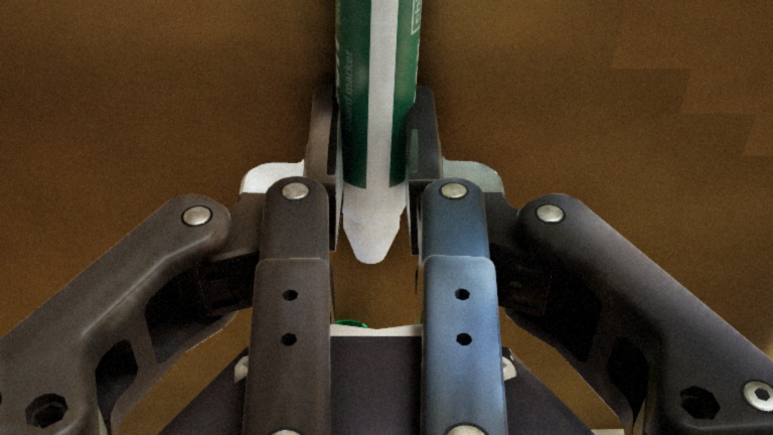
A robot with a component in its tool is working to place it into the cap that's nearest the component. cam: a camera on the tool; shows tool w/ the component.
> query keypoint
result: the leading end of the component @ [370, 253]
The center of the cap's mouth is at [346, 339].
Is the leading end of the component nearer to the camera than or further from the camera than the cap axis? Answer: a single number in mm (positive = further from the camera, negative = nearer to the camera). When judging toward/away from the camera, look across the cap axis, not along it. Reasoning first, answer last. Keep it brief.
Leading end at [370, 253], cap at [346, 339]
Gap along the axis ≈ 30.9 mm
Pushed straight in, it lands at [368, 334]
Its miss has a component of 5.6 px further from the camera
Scale that way ≈ 2.59 px/mm
Offset = 5.6 / 2.59 = 2.2 mm
Answer: 2.2

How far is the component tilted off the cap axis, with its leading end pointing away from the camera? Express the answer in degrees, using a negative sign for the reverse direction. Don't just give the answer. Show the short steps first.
If it were straight, the component would be seen about 49° from end-on
It's seen about 48° from end-on
Its back end leans 49 - 48 = 1° nearer to the camera, so its leading end points further from the camera
Answer: 1

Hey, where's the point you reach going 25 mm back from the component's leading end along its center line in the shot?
[372, 177]

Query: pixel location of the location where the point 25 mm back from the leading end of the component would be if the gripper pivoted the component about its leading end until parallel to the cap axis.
[371, 176]

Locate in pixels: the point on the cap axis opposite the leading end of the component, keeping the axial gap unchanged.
[346, 258]

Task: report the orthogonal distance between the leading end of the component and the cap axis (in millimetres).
6.6
